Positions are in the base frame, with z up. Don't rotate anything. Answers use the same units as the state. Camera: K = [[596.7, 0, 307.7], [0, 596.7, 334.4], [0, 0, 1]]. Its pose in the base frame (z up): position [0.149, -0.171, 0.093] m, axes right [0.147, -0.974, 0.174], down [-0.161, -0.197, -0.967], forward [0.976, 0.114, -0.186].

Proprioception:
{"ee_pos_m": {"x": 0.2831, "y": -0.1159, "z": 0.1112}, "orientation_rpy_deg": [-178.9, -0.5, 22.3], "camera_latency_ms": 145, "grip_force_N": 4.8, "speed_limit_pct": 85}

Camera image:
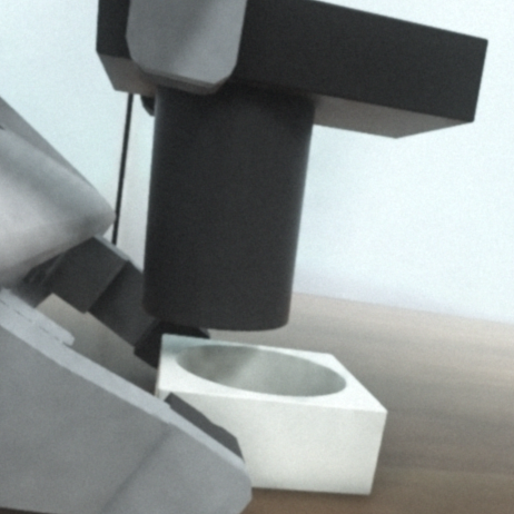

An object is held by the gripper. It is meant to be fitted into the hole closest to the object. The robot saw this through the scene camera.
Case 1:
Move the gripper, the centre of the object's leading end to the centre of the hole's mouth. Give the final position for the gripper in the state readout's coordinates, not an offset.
{"x": 0.2786, "y": -0.1304, "z": 0.1016}

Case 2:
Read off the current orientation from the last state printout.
[-178.9, -0.5, 22.3]

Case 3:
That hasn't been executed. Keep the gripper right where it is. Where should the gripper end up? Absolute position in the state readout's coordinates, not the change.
{"x": 0.2831, "y": -0.1159, "z": 0.1112}
